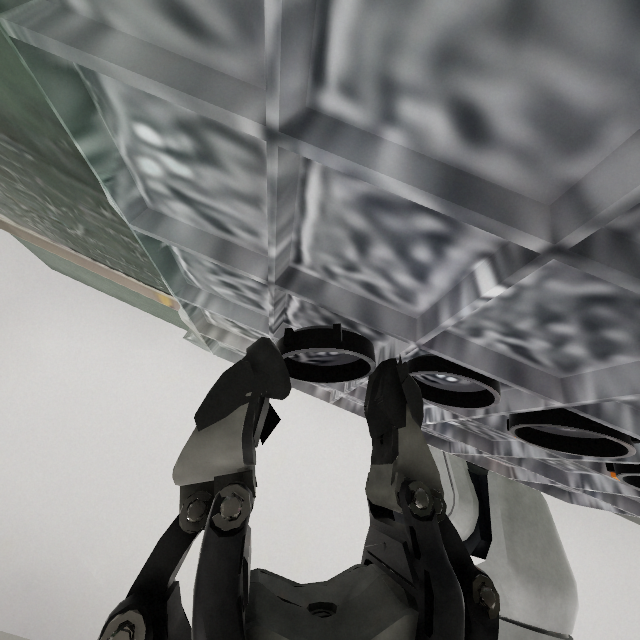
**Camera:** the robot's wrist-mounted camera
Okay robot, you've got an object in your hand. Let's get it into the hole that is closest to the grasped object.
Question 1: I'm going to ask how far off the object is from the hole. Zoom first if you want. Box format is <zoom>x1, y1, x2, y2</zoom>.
<zoom>200, 180, 480, 460</zoom>
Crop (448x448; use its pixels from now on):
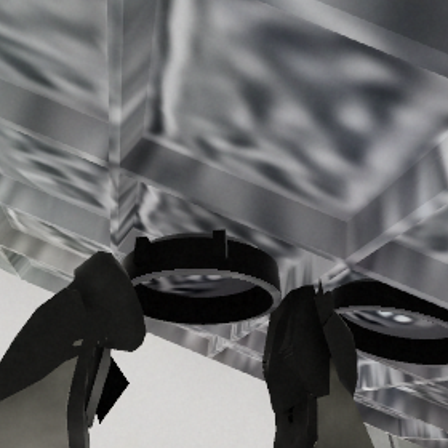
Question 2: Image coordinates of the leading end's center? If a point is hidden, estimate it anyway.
(199, 265)
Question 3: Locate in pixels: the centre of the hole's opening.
(207, 255)
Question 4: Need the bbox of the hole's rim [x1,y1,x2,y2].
[117, 172, 339, 313]
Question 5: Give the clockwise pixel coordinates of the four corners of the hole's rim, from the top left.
(119, 172), (339, 263), (268, 313), (117, 250)
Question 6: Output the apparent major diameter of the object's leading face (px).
146 px
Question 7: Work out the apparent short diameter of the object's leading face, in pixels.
62 px
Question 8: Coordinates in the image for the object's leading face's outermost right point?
(269, 271)
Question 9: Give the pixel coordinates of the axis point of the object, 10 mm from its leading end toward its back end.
(198, 297)
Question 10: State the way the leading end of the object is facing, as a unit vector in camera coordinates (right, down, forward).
[0.02, -0.86, 0.51]
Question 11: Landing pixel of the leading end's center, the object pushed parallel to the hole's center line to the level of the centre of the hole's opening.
(208, 240)
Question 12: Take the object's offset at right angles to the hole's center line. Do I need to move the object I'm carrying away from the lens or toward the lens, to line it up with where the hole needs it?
I need to move it away from the lens.
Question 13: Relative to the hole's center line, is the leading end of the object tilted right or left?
left
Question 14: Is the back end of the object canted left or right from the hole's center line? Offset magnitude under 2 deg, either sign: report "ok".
right
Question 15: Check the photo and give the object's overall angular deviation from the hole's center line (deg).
18 deg
